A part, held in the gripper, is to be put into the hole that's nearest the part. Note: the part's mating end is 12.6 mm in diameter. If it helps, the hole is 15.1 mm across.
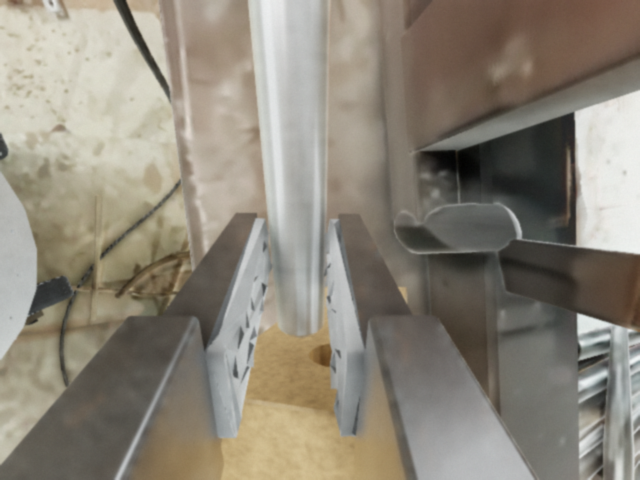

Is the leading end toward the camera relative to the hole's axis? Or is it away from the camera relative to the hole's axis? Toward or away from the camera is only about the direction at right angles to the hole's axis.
Toward
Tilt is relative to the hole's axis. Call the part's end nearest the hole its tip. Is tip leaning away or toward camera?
away
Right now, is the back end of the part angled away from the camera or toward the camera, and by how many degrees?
Toward the camera, 14 degrees
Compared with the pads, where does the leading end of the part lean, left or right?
Right
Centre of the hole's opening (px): (338, 354)
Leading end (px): (301, 327)
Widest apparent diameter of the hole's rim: 60 px
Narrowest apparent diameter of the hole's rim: 25 px
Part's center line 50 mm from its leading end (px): (293, 103)
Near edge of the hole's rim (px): (340, 367)
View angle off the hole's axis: 67 deg
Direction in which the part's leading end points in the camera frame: [0.01, 0.95, 0.32]
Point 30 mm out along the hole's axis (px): (337, 238)
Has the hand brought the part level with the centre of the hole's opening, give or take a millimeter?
No
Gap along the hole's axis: 9.1 mm
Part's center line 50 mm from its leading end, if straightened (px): (296, 113)
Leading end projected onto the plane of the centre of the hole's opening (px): (302, 364)
